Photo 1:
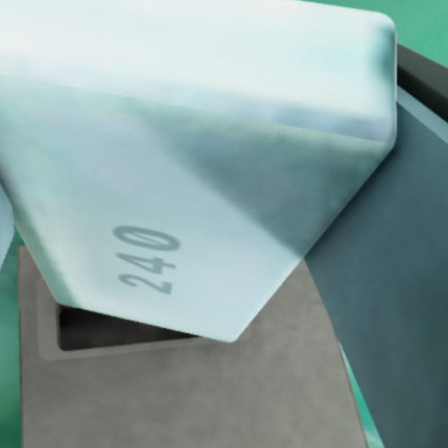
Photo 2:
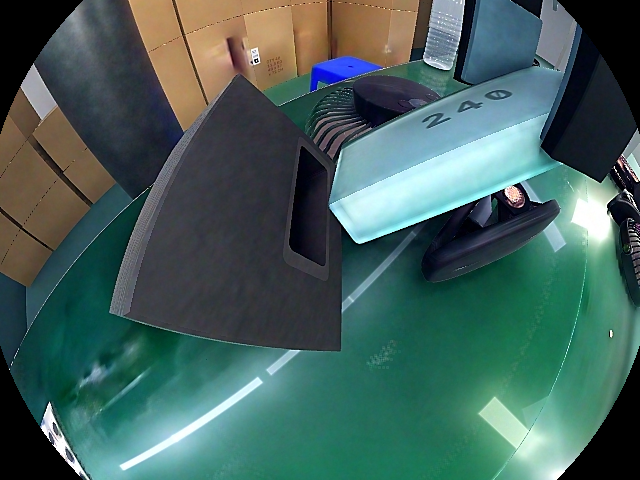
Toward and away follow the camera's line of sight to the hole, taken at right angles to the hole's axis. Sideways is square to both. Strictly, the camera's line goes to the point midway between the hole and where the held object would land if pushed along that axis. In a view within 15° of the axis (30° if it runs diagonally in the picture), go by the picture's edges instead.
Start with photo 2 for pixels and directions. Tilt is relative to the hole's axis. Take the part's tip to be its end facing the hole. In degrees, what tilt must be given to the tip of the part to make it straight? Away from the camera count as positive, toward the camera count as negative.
+4°
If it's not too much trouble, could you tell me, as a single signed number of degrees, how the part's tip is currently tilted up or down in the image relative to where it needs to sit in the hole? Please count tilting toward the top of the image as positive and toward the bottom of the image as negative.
-3°
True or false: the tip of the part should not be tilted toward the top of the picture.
False
